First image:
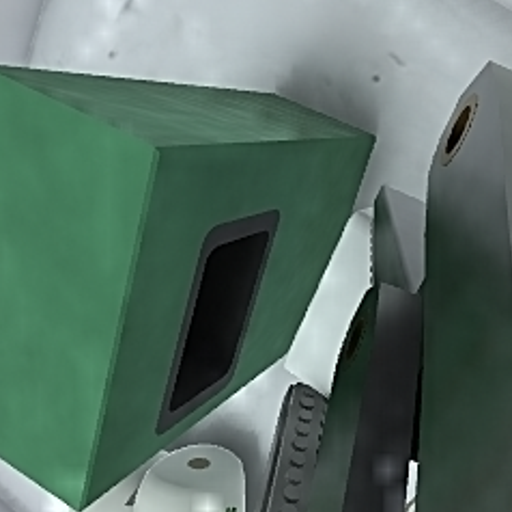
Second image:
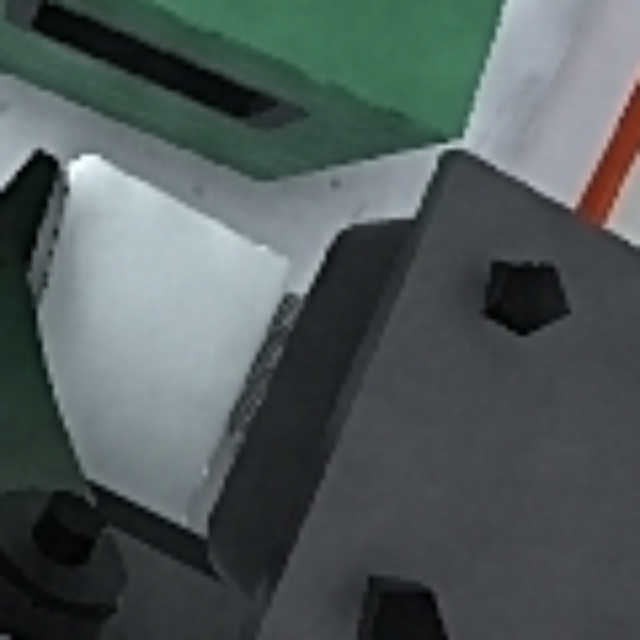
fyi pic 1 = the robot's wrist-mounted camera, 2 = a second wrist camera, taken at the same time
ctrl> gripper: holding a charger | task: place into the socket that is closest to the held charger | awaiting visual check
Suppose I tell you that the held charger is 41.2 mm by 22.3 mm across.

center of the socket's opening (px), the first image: [220, 319]
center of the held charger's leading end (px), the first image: [335, 282]
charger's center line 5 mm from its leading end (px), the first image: [353, 293]
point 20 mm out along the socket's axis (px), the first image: [293, 358]
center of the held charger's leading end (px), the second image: [180, 211]
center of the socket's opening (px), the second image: [149, 64]
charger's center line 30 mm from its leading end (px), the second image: [102, 371]
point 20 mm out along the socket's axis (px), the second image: [105, 173]
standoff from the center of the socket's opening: 20 mm
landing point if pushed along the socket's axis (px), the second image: [218, 109]
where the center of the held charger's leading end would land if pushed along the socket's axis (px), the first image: [264, 247]
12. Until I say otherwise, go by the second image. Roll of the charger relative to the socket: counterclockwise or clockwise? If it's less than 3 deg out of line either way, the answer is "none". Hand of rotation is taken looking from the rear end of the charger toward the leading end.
none
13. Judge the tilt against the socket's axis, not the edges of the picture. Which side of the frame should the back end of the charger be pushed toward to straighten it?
Right
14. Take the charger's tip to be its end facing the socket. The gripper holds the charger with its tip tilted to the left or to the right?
The tip is tilted to the right.
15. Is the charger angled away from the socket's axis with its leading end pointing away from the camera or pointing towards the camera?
away
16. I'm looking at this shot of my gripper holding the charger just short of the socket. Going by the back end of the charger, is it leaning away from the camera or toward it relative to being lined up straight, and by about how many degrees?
Toward the camera, 3°
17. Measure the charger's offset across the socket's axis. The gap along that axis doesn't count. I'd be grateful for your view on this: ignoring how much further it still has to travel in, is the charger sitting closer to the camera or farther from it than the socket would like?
farther
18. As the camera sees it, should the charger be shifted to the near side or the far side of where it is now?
the near side
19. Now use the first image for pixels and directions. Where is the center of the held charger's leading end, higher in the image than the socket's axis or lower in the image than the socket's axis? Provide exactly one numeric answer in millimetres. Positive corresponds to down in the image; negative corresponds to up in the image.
-19
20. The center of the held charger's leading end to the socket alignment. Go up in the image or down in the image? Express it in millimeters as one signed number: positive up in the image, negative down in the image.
-19
